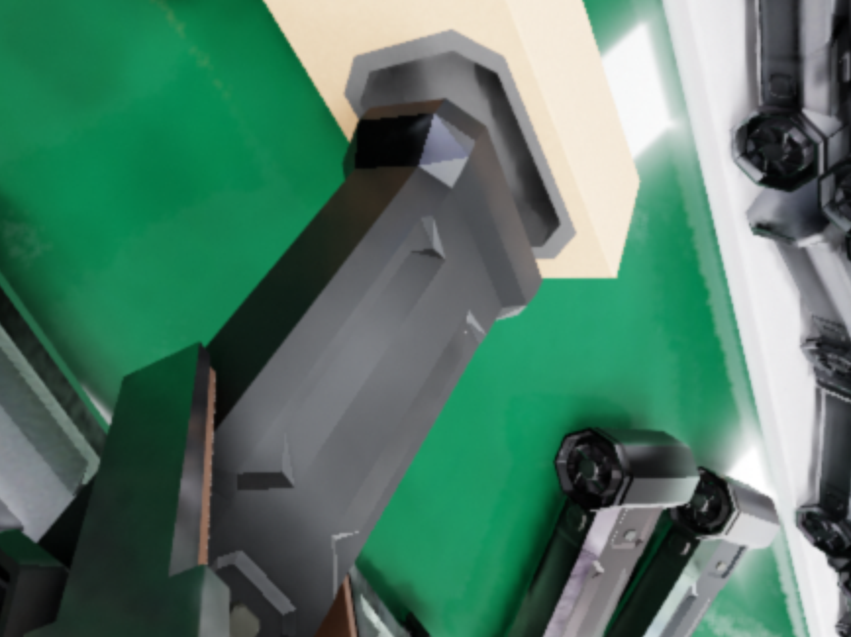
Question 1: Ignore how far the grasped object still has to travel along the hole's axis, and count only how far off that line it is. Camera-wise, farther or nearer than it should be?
Farther
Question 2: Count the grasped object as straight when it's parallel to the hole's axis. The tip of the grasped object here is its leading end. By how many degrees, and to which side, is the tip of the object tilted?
8° to the right
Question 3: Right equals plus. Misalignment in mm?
2.5 mm
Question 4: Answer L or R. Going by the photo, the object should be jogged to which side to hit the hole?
L
